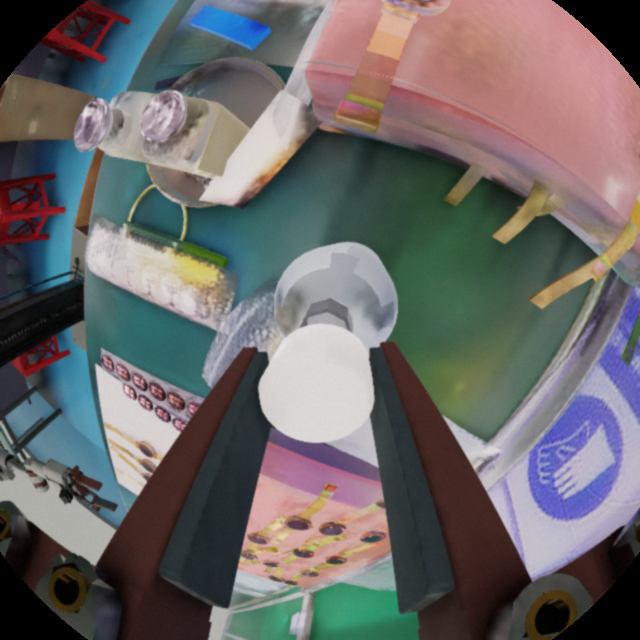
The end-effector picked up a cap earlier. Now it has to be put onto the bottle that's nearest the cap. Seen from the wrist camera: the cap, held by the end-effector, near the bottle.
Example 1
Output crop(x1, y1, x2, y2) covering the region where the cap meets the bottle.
crop(230, 240, 430, 440)
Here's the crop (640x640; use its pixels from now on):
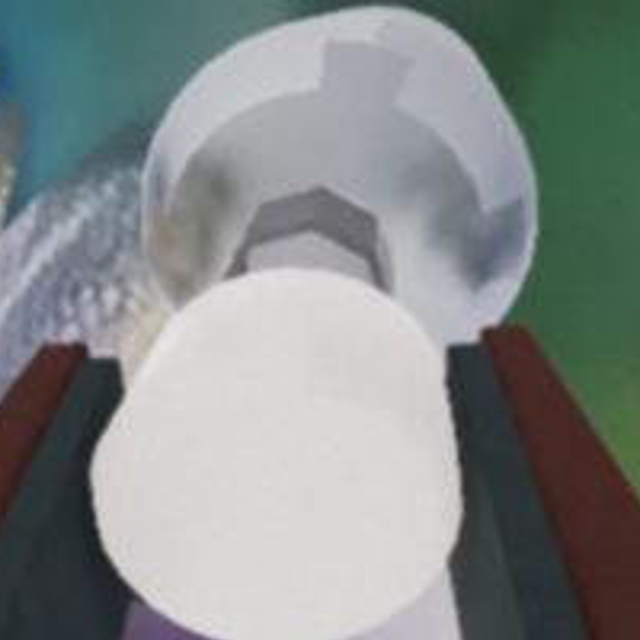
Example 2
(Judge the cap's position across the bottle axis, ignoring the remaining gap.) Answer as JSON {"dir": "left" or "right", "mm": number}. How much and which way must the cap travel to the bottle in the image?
{"dir": "left", "mm": 1.1}
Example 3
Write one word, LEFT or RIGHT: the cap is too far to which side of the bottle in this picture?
RIGHT
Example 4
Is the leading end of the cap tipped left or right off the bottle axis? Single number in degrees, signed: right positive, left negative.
-4
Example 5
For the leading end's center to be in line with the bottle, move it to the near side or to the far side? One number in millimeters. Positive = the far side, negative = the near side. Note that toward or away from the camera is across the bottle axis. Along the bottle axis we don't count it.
5.6
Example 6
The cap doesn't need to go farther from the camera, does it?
Yes, it does.
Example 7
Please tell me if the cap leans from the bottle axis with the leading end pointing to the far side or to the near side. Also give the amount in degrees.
0°
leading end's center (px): (294, 409)
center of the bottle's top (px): (305, 305)
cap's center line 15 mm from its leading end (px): (287, 512)
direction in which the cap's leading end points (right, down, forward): [0.04, -0.37, 0.93]
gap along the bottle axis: 35.2 mm
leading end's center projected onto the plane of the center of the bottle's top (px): (322, 267)
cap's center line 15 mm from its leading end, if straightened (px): (274, 508)
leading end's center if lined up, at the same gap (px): (271, 456)
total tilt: 4°
